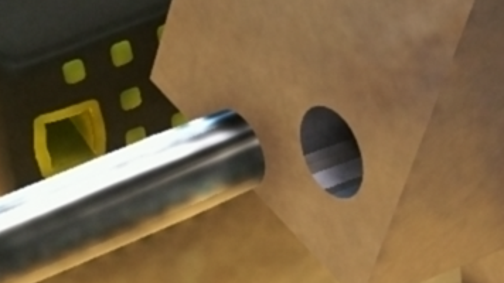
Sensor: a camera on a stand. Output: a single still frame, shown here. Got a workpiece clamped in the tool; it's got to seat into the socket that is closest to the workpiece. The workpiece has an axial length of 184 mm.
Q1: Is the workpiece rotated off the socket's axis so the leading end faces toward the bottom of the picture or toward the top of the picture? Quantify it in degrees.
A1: 2° up

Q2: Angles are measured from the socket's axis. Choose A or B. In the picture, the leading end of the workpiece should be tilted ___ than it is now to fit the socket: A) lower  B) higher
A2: A

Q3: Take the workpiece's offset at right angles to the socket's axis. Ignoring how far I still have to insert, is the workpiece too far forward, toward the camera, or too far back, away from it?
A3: It's too far back.

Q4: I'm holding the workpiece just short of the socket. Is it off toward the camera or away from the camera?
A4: It's off away from the camera.

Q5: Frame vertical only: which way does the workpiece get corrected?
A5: Toward the bottom

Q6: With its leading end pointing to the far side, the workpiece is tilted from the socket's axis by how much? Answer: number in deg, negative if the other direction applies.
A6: -4

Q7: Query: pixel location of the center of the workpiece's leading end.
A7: (239, 148)

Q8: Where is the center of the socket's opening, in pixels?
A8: (331, 152)

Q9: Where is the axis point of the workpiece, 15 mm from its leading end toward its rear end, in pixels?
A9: (109, 199)

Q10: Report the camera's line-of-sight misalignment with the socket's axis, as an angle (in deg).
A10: 53

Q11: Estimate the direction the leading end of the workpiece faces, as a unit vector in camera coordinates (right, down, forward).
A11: [0.80, -0.33, 0.50]

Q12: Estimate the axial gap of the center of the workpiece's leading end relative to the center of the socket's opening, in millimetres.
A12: 9

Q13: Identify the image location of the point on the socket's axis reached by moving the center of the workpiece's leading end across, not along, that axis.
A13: (261, 177)

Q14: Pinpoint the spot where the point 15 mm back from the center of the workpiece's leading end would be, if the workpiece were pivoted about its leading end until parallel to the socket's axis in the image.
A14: (113, 192)

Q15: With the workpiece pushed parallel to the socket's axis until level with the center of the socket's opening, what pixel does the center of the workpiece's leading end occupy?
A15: (309, 123)
